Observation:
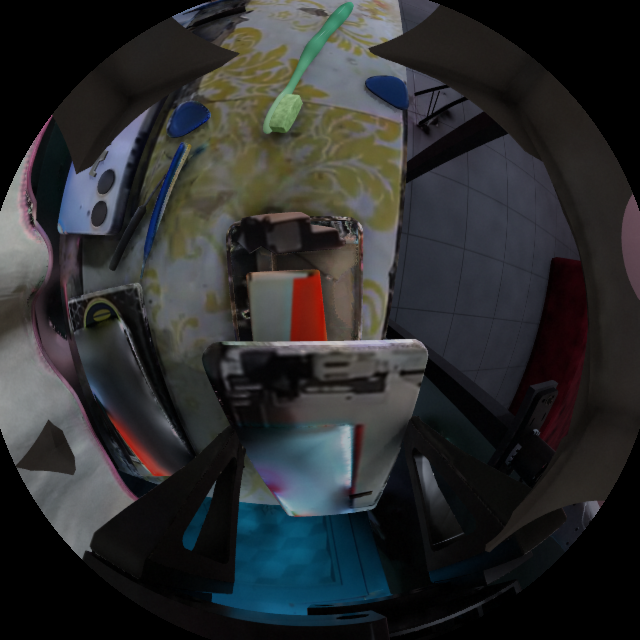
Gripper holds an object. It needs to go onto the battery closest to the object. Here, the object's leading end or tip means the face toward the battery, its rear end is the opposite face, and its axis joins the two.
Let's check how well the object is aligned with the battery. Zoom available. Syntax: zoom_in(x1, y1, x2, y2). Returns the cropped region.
zoom_in(150, 190, 540, 580)
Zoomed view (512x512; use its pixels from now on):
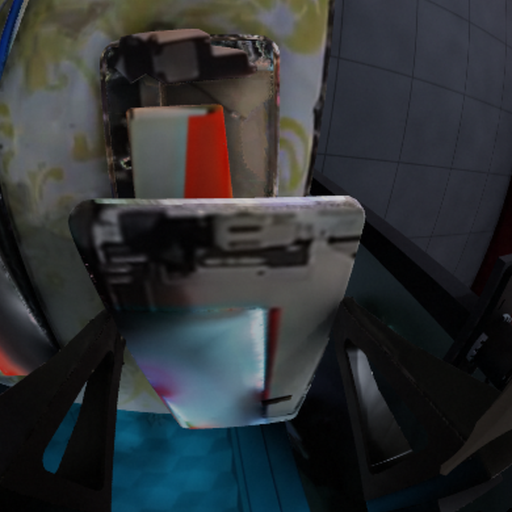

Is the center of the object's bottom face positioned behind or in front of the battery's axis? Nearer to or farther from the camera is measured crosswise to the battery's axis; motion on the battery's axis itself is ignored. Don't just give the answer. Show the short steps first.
Leading end at [226, 364], battery at [193, 246]
Gap along the axis ≈ 42.8 mm
Pushed straight on, it lands at [217, 300]
Its miss has a component of 55.7 px away from the viewer
Scale that way ≈ 1.63 px/mm
Offset = 55.7 / 1.63 = 34.2 mm
Answer: behind

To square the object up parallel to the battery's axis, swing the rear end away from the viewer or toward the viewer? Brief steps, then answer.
Leading end at [226, 364]
10 mm back along its center line: [228, 384]
If it were straight, that would be at [229, 382]
The difference has a component of 1.9 px away from the viewer
At about 1.32 px/mm, that's 1.9 / 1.32 = 1.4 mm
Its rear end leans asin(1.4 / 10) = 8° that way, so its leading end points toward the viewer
Answer: toward

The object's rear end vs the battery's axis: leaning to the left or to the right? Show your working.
Leading end at [226, 364]
10 mm back along its center line: [228, 384]
If it were straight, that would be at [229, 382]
The difference has a component of 1.5 px to the left
At about 2.58 px/mm, that's 1.5 / 2.58 = 0.6 mm
Its rear end leans asin(0.6 / 10) = 3° that way, so its leading end points to the right
Answer: left
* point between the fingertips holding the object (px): [227, 321]
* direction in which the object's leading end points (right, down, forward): [-0.05, -0.42, 0.91]
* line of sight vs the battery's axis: 30°
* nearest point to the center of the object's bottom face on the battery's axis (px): [196, 307]
